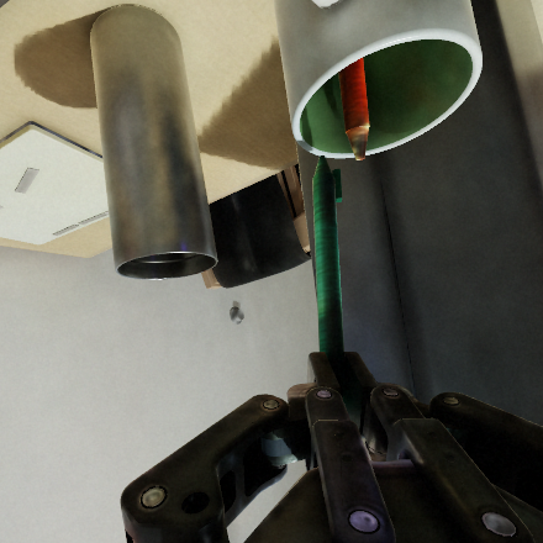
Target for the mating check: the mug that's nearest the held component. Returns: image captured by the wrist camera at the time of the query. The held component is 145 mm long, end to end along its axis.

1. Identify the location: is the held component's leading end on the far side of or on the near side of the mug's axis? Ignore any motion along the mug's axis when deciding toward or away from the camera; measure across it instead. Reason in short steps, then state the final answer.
Leading end at (322, 157), mug at (380, 110)
Gap along the axis ≈ 5.8 mm
Pushed straight in, it lands at (320, 146)
Its miss has a component of 15.6 px to the far side
Scale that way ≈ 1.05 px/mm
Offset = 15.6 / 1.05 = 14.9 mm
=> Far side
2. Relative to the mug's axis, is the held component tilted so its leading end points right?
Yes
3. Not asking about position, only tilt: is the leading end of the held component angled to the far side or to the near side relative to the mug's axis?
Far side
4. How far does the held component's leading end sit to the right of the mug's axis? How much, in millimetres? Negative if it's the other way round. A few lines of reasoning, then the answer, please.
Leading end at (322, 157), mug at (380, 110)
Gap along the axis ≈ 5.8 mm
Pushed straight in, it lands at (320, 146)
Its miss has a component of 65.8 px left
Scale that way ≈ 2.09 px/mm
Offset = 65.8 / 2.09 = 31.5 mm
=> -31.5
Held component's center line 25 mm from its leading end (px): (324, 197)
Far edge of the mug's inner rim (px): (381, 149)
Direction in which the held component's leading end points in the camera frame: [0.00, -0.97, 0.25]
